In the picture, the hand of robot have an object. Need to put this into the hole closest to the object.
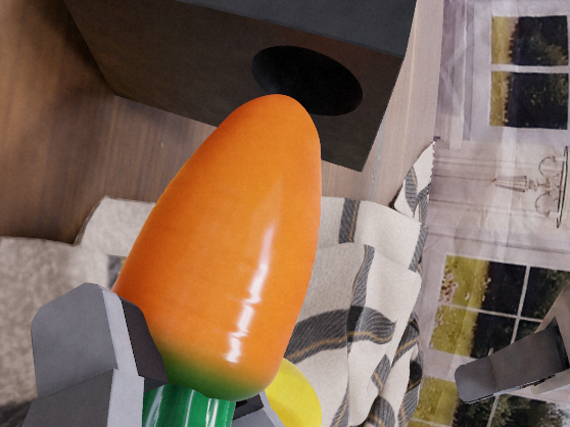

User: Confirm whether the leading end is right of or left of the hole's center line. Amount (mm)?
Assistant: left, 3 mm
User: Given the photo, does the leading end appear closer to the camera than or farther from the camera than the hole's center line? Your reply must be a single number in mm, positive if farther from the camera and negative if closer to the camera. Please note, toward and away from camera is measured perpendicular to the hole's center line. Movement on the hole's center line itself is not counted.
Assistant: -3
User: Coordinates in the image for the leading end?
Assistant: (287, 99)
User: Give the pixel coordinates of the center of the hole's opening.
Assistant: (305, 83)
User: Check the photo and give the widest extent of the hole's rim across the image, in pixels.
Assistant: 117 px
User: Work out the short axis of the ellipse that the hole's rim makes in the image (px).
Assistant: 61 px
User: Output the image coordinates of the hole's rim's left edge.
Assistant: (251, 63)
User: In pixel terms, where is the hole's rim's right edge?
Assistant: (360, 104)
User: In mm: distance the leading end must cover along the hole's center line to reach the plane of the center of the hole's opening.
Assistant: 8 mm
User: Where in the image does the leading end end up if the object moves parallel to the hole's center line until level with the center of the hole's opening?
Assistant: (297, 73)
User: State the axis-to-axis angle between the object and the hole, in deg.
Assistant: 1°
